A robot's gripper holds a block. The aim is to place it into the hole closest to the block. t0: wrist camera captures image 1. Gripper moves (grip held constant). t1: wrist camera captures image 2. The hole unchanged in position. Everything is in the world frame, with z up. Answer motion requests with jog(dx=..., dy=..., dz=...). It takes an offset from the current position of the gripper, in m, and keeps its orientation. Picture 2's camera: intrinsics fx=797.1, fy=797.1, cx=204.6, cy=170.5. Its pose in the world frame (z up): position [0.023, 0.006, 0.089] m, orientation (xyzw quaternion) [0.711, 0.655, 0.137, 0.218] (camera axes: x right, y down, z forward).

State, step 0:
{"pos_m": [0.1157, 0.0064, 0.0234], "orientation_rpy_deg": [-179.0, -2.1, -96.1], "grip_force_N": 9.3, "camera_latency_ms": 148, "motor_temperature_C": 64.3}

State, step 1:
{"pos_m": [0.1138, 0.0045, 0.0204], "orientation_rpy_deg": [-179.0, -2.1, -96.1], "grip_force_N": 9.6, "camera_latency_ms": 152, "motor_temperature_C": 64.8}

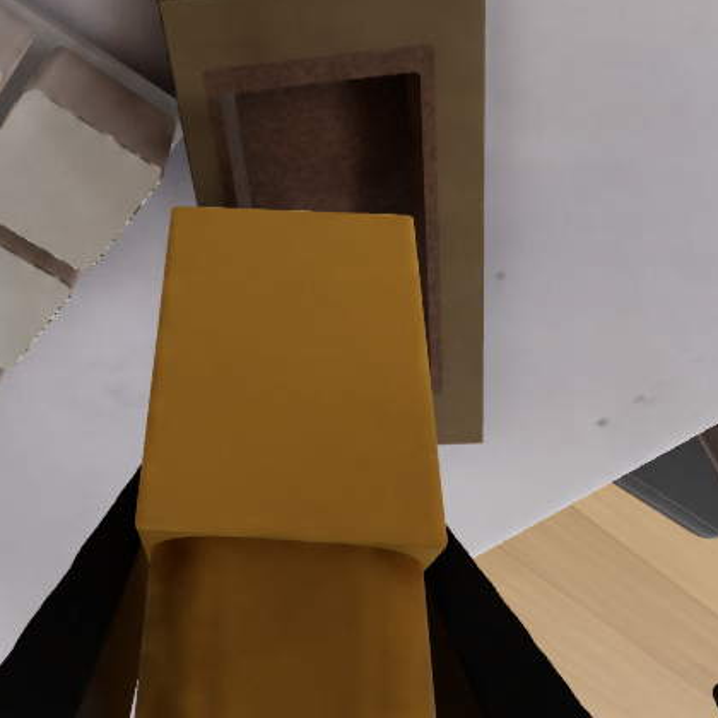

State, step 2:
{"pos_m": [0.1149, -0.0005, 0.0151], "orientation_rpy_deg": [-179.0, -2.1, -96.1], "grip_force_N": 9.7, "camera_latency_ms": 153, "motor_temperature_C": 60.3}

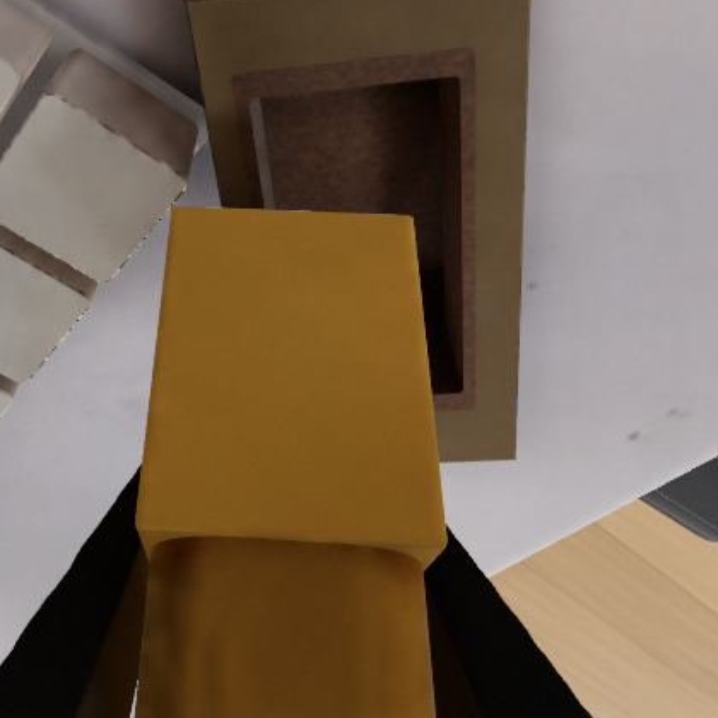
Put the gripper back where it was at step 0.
jog(dx=0.0008, dy=0.0069, dz=0.0083)

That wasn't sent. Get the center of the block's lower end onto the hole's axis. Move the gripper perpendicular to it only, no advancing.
jog(dx=0.0007, dy=0.0143, dz=0.0000)
